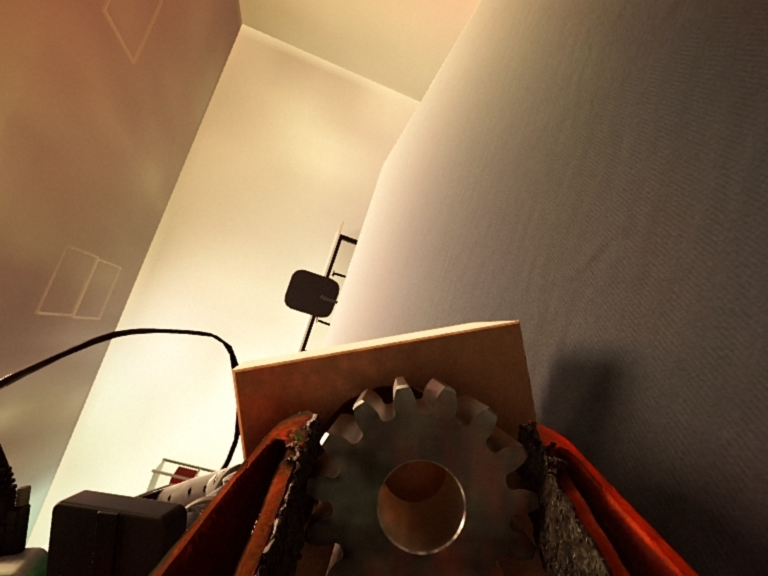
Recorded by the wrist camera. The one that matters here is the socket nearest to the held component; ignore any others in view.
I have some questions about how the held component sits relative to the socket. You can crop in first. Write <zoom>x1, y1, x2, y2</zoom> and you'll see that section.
<zoom>220, 256, 540, 576</zoom>
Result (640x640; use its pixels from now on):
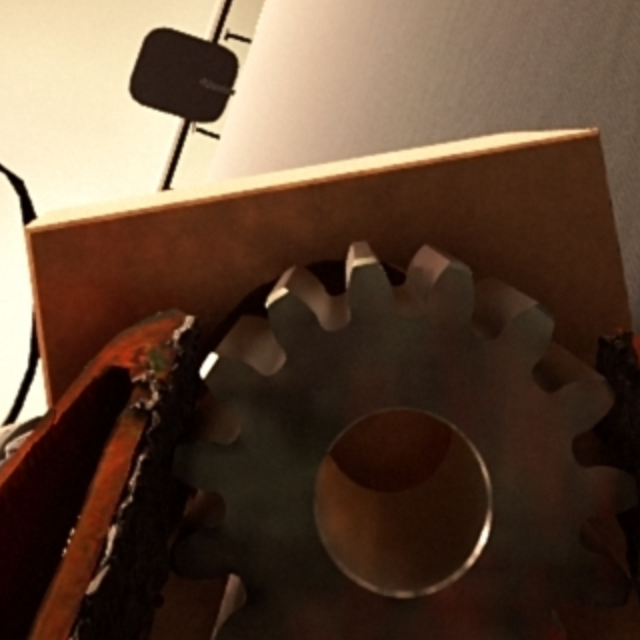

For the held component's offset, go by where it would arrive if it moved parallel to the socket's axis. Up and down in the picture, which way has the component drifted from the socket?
Up

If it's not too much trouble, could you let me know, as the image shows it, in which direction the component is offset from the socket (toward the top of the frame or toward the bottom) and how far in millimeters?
Toward the top of the frame, 3.4 mm

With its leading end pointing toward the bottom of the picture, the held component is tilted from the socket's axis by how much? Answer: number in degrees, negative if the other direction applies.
2.4

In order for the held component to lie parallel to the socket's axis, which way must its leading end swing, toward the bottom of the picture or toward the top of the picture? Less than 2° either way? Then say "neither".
up

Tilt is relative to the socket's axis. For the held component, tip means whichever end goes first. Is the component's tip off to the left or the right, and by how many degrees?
The right, 14.0°
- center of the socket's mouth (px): (345, 433)
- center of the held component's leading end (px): (387, 423)
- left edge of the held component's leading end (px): (207, 424)
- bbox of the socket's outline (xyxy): [173, 260, 504, 616]
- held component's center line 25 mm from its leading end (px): (402, 500)
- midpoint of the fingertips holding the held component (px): (397, 403)
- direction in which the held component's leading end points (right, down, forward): [0.02, 0.14, 0.99]
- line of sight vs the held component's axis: 14.8°
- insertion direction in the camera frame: [-0.23, 0.10, 0.97]
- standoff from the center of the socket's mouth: 7.9 mm
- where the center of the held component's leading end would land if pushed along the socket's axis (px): (369, 404)
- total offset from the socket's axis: 4.6 mm
